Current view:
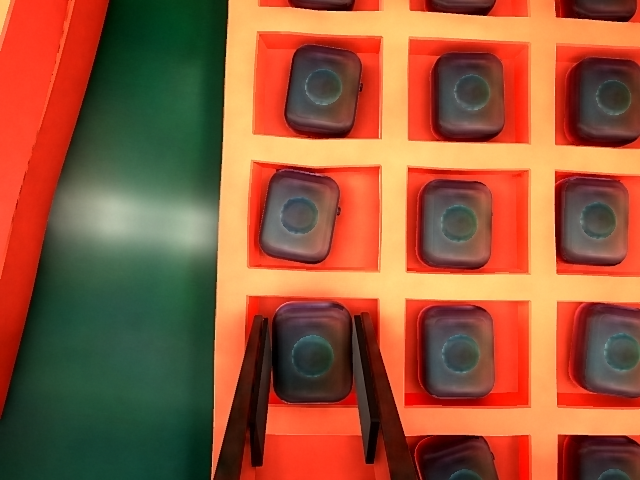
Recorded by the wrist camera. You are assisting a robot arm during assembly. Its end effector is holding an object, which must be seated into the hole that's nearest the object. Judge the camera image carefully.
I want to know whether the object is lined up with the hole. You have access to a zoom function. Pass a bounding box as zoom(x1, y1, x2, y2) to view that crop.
zoom(220, 250, 440, 470)
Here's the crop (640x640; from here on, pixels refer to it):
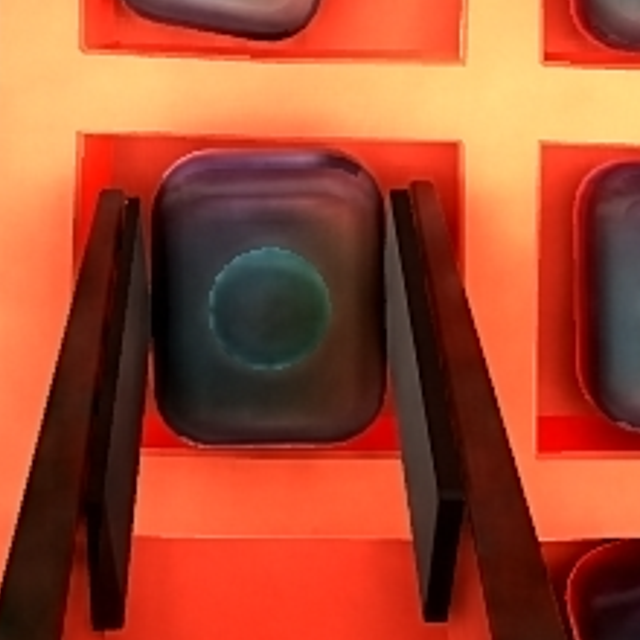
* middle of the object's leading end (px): (269, 284)
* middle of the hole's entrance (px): (270, 295)
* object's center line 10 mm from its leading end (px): (269, 304)
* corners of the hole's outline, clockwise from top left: (82, 132), (465, 142), (459, 457), (70, 451)
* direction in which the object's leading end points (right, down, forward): [-0.02, -0.02, 1.00]
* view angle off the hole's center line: 14°
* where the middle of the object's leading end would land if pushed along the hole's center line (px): (269, 281)
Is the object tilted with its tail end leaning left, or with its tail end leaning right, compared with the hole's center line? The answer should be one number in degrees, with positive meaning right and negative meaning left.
-1
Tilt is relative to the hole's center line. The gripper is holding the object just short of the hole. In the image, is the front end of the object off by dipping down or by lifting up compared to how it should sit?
up
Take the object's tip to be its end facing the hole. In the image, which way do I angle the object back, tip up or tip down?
Tip down
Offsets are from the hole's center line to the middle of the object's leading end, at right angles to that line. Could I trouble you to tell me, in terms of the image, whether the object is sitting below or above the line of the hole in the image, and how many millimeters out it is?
Above, 2.4 mm
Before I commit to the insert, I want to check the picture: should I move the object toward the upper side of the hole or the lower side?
Move it toward the lower side in the picture.
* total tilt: 4°
